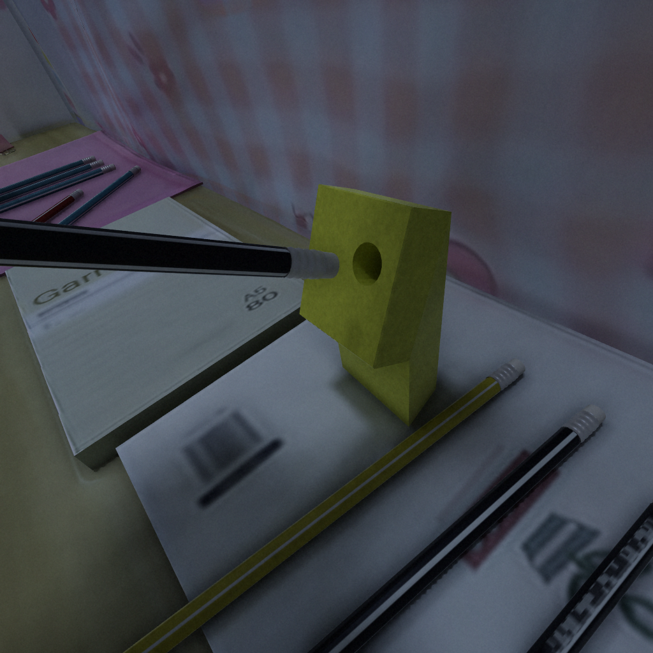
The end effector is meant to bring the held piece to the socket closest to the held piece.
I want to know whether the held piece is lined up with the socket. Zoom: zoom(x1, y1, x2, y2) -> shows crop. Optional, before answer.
zoom(200, 120, 430, 350)
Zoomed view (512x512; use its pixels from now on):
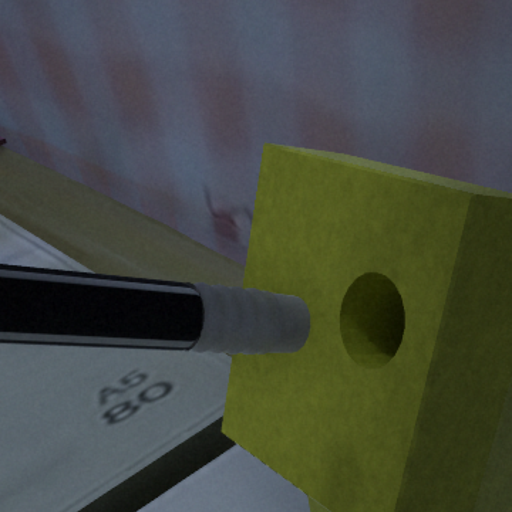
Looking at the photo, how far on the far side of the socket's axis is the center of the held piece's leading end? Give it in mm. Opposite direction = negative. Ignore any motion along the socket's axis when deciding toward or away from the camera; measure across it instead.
-0.2
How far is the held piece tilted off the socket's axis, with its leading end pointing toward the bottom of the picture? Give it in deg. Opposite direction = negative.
4
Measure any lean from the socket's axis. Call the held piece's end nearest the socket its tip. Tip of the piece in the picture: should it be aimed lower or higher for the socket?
higher
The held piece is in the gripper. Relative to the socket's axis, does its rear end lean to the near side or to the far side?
Near side
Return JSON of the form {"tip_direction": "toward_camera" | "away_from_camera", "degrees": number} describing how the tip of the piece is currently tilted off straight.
{"tip_direction": "away_from_camera", "degrees": 2}
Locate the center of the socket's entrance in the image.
(370, 321)
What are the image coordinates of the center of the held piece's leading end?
(296, 324)
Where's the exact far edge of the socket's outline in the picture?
(339, 321)
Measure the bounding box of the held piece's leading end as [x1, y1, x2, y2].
[278, 296, 314, 352]
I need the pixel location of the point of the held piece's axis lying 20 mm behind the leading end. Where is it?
(145, 314)
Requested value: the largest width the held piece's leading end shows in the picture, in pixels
56
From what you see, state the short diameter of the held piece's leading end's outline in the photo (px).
35
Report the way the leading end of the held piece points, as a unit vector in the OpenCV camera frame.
[0.78, -0.05, 0.62]
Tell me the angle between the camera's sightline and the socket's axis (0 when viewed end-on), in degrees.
47
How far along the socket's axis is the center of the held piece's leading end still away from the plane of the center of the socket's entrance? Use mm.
11.9 mm
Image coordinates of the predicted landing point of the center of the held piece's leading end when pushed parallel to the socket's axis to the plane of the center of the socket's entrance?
(371, 323)
